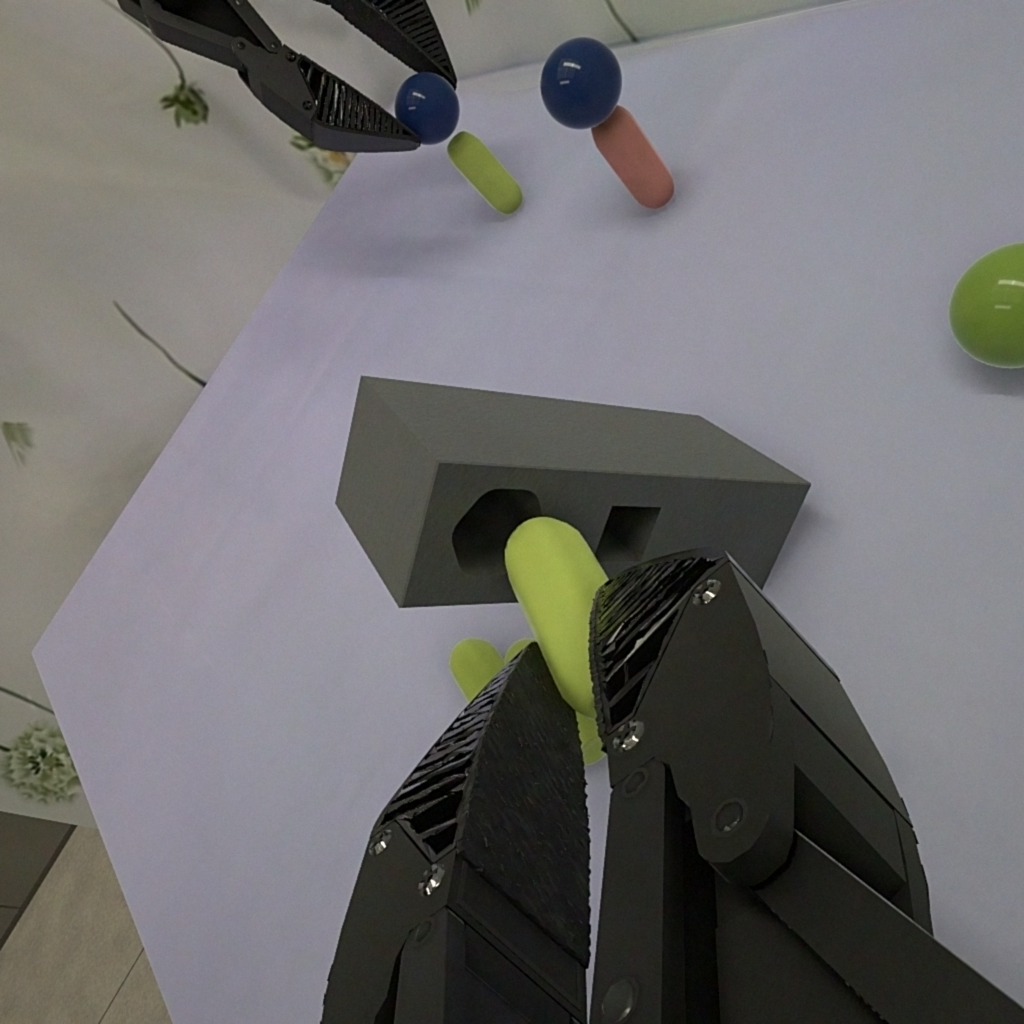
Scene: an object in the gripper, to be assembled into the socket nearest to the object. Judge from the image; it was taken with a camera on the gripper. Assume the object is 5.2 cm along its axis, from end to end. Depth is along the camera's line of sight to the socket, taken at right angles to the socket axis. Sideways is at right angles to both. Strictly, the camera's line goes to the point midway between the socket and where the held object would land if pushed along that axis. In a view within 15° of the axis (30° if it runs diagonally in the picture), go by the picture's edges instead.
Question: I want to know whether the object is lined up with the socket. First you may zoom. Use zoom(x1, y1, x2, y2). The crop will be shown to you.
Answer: zoom(440, 430, 700, 690)
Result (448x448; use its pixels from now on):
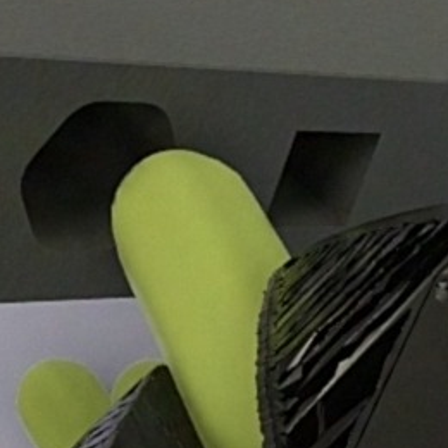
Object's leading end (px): [163, 186]
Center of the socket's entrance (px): [102, 177]
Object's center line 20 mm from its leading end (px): [211, 279]
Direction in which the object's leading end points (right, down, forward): [-0.29, -0.58, 0.76]
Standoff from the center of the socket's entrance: 3 mm
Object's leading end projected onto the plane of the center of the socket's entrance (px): [153, 176]
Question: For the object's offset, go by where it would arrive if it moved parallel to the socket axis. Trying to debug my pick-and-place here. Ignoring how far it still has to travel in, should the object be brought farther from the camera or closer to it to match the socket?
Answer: Closer
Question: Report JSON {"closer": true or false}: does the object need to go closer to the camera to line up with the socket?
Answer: {"closer": true}
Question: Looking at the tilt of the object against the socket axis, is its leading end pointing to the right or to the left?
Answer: Right
